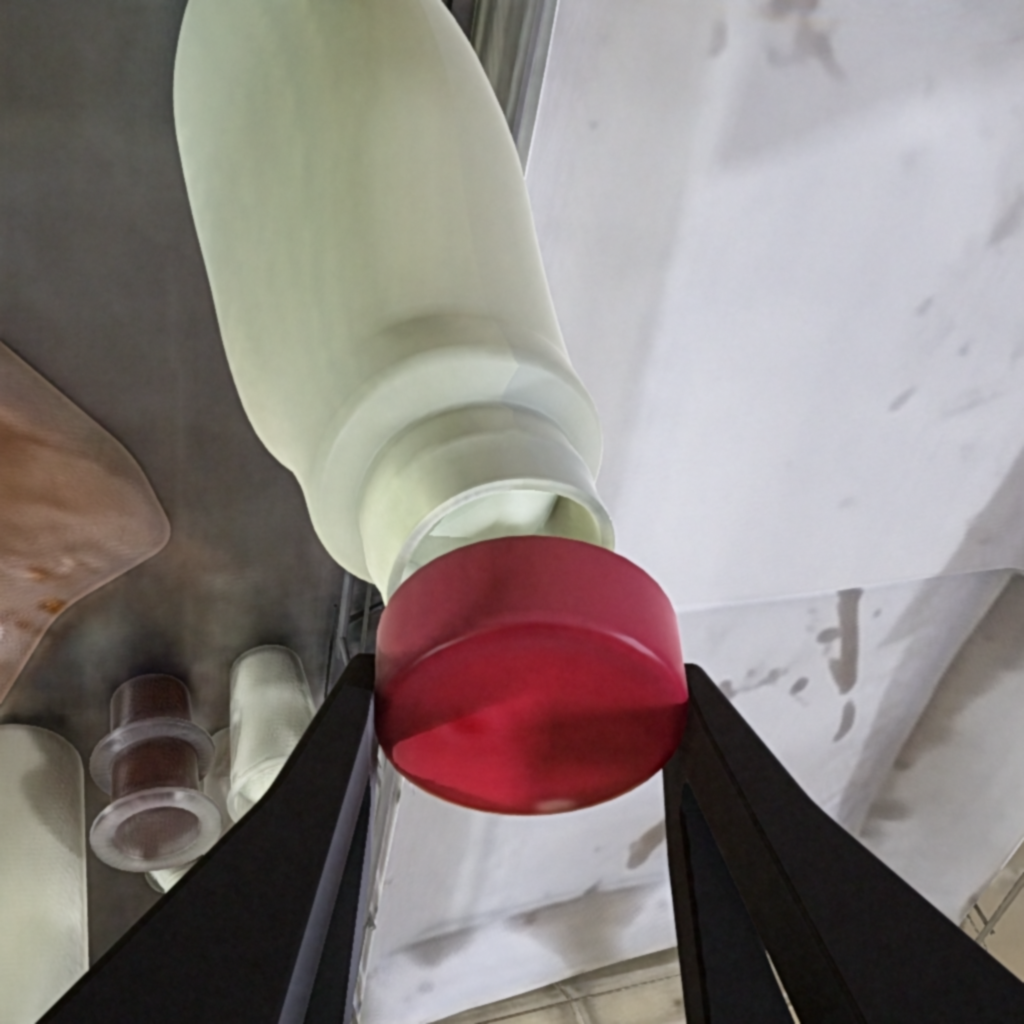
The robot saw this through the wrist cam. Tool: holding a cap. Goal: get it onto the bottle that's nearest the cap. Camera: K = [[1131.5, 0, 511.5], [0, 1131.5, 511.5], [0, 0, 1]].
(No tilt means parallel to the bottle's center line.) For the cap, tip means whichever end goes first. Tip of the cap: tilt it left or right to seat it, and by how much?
Left by 16°

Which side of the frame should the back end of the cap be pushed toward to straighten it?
Right

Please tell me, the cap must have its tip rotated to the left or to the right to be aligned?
To the left.

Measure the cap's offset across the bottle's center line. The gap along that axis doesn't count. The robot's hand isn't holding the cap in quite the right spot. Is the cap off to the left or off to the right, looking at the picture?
It's off to the left.
